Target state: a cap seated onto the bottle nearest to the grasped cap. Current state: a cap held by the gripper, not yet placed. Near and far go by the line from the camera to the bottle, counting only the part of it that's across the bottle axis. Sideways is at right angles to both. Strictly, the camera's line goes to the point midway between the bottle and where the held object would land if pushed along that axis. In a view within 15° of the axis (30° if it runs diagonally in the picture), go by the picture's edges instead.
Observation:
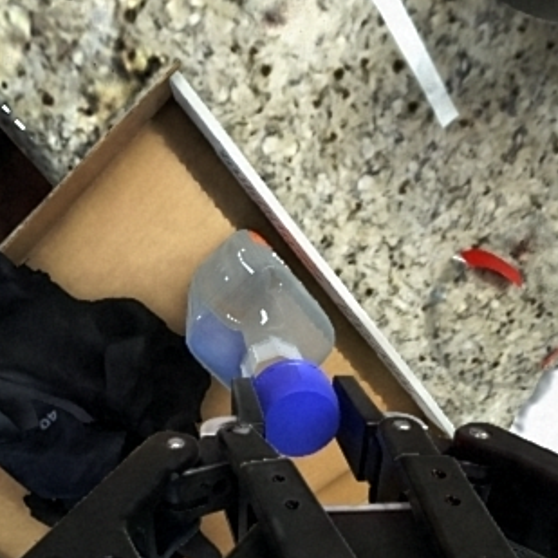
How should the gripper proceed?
Shift the cap 1.9 mm to the left and 2.5 mm toward the viewer. Then push it straight on.
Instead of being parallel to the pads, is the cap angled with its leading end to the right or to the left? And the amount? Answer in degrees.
left, 0.7 degrees
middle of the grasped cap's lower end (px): [289, 397]
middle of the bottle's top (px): [277, 382]
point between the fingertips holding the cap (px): [290, 401]
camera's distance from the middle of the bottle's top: 18.5 cm
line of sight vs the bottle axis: 26.4 degrees
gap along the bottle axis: 10.6 mm
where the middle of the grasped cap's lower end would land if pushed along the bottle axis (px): [284, 385]
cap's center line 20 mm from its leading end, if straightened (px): [299, 423]
